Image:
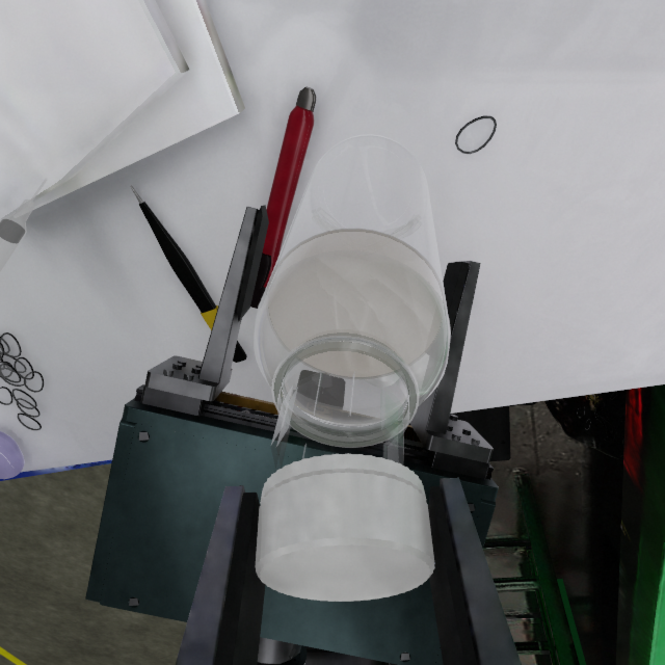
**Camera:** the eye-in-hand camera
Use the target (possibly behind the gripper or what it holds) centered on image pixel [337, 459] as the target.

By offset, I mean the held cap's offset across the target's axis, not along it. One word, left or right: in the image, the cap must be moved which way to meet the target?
left
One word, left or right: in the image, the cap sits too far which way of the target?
right
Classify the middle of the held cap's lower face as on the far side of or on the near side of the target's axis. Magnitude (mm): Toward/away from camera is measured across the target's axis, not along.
4 mm to the far side
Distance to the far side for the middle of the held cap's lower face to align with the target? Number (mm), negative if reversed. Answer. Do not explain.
-4
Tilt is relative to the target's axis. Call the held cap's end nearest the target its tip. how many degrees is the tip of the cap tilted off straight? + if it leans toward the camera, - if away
+10°
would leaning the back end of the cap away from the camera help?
no
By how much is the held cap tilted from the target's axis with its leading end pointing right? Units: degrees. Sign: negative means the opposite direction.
-7
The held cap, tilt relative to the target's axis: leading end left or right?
Left
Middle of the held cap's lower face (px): [342, 494]
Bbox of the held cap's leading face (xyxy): [262, 453, 423, 526]
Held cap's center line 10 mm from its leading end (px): [344, 536]
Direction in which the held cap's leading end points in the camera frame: [-0.01, -0.73, 0.69]
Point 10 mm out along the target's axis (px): [333, 494]
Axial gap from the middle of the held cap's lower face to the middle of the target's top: 7 mm
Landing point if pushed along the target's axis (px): [345, 470]
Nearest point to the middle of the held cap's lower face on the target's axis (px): [334, 482]
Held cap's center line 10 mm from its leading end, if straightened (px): [339, 532]
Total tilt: 12°
